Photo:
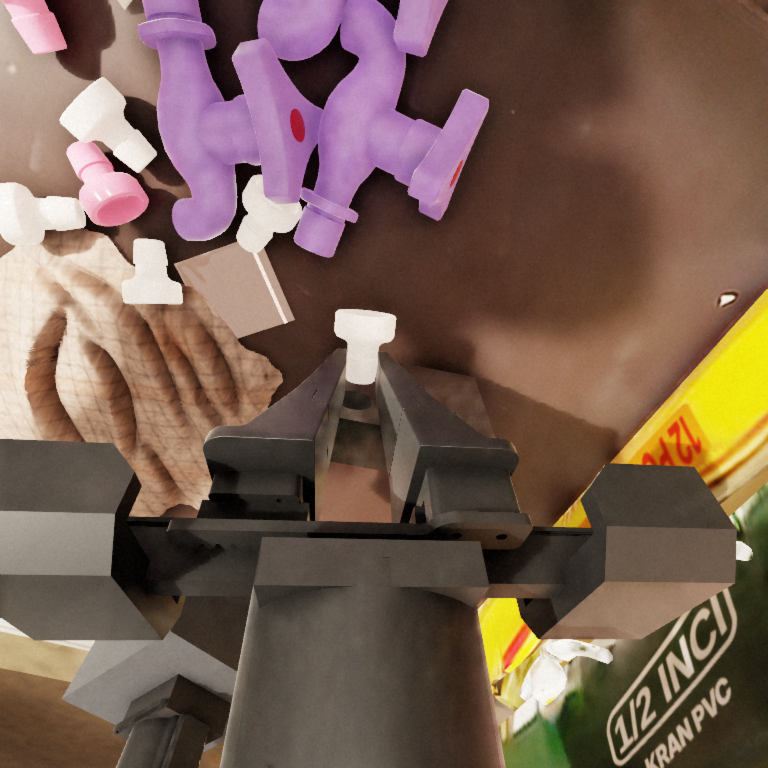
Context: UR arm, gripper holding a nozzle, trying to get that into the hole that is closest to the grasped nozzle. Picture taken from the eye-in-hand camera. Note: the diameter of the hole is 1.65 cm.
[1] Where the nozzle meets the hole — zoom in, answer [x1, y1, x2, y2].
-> [290, 270, 450, 430]
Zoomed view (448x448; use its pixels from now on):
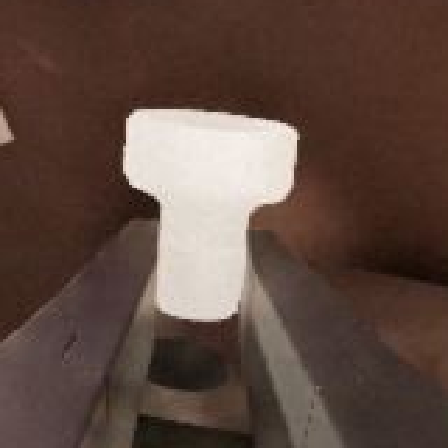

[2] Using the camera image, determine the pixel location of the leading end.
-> (196, 309)

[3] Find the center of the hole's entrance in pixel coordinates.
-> (180, 363)

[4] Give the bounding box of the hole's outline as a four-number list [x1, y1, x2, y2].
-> [127, 337, 233, 391]

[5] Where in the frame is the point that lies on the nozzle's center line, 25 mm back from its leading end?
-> (211, 144)

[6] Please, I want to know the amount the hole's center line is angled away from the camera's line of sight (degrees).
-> 62°

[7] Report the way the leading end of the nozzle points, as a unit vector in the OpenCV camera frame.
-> [-0.10, 0.96, 0.27]

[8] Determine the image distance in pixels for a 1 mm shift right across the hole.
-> 6.5

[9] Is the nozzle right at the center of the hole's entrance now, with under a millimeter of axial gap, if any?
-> No

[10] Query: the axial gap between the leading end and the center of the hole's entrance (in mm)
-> 9 mm

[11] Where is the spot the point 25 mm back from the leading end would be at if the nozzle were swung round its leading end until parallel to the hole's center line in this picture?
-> (224, 153)

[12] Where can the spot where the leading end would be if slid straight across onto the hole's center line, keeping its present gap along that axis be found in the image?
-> (190, 309)

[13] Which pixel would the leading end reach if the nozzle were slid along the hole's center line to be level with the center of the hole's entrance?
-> (186, 364)

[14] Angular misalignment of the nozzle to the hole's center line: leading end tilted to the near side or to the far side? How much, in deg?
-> Near side, 10°

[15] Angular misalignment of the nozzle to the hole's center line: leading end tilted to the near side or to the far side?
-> Near side

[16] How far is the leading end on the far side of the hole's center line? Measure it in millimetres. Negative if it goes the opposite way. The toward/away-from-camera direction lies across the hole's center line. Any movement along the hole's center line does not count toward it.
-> 0

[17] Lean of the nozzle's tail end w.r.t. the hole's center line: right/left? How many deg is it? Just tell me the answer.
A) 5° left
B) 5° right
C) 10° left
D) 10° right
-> A

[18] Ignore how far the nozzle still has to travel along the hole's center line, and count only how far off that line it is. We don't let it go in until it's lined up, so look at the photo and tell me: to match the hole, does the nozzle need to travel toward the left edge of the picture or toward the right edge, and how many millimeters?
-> Toward the left edge, 1 mm

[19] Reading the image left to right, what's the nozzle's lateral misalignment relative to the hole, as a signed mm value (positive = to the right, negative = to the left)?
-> +1 mm
